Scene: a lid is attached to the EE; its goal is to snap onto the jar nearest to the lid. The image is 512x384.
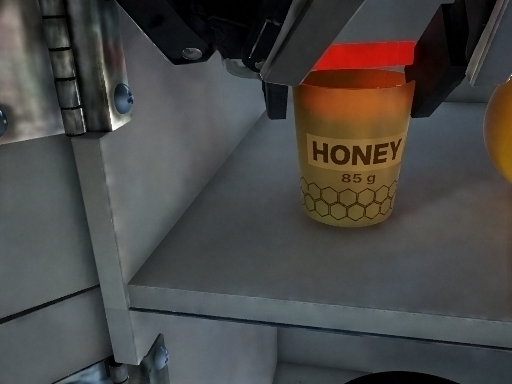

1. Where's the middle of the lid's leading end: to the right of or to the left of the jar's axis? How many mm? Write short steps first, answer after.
Lower end at (343, 66), jar at (352, 77)
Gap along the axis ≈ 3.5 mm
Pushed straight on, it lands at (343, 76)
Its miss has a component of 9.8 px to the left
Scale that way ≈ 2.74 px/mm
Offset = 9.8 / 2.74 = 3.6 mm
So: 3.6 mm left
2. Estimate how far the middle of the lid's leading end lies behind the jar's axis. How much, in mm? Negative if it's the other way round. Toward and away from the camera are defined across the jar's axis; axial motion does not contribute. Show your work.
Lower end at (343, 66), jar at (352, 77)
Gap along the axis ≈ 3.5 mm
Pushed straight on, it lands at (343, 76)
Its miss has a component of 1.2 px away from the viewer
Scale that way ≈ 0.45 px/mm
Offset = 1.2 / 0.45 = 2.7 mm
So: 2.7
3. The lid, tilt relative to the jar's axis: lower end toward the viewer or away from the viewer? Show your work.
If it were straight, the lid would be seen about 82° from end-on
It's seen about 88° from end-on
Its top leans 88 - 82 = 6° away from the viewer, so its lower end points toward the viewer
So: toward
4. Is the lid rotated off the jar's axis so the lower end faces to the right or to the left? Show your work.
Lower end at (343, 66)
10 mm back along its center line: (343, 38)
If it were straight, that would be at (344, 38)
The difference has a component of 0.9 px to the left
At about 2.8 px/mm, that's 0.9 / 2.8 = 0.3 mm
Its top leans asin(0.3 / 10) = 2° that way, so its lower end points to the right
So: right
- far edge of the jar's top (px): (352, 68)
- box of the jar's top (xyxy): [291, 68, 417, 89]
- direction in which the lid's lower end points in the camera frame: [0.04, 0.96, 0.29]
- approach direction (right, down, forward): [0.03, 0.92, 0.40]
